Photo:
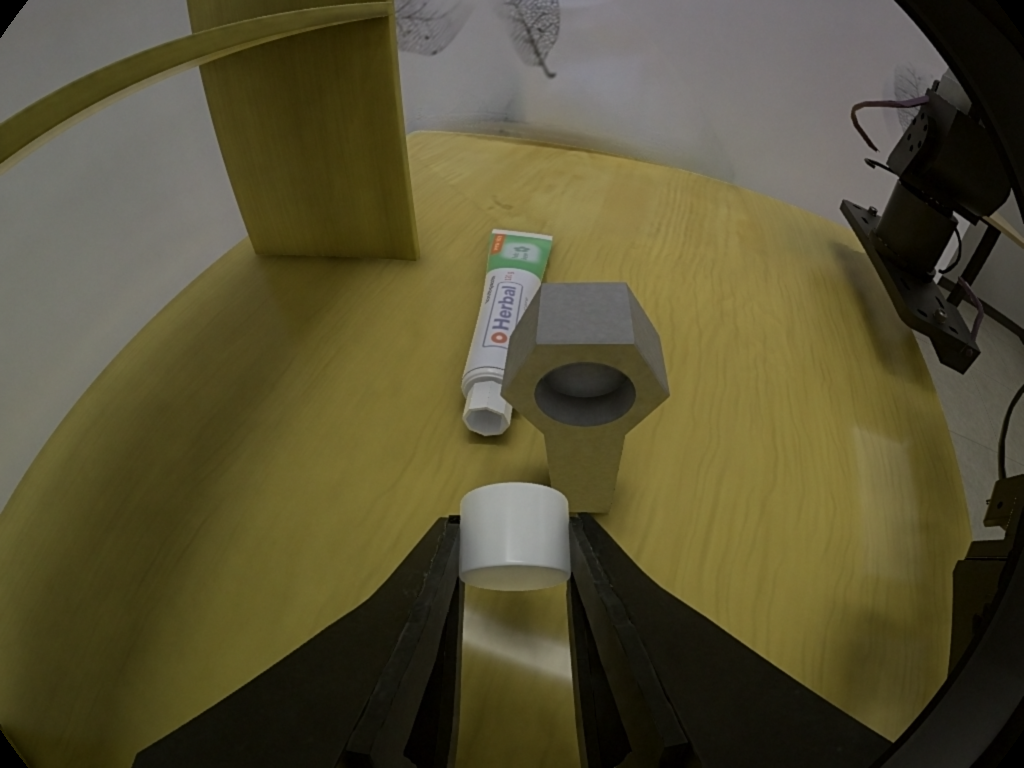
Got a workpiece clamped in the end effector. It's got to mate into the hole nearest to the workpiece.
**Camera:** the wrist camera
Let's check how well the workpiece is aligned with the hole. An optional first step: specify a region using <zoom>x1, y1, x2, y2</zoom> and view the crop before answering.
<zoom>350, 330, 690, 670</zoom>
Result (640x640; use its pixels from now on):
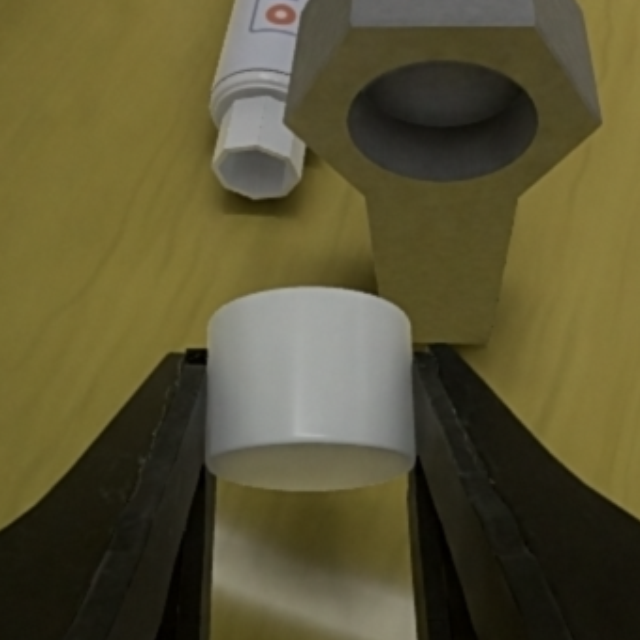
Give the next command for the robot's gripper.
Tilt the workpiece's back end 6° left, pivoting on its leading end. Shift the workpiece 15.7 mm right and 6.0 mm to the near side. Then push it straight in.
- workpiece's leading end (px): (309, 330)
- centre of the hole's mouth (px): (442, 126)
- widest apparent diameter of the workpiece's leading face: 203 px
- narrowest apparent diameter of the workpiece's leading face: 81 px
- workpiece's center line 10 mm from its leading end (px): (309, 405)
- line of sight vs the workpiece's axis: 66°
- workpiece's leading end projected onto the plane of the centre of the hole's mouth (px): (330, 146)
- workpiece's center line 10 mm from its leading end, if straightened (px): (300, 404)
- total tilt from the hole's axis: 6°
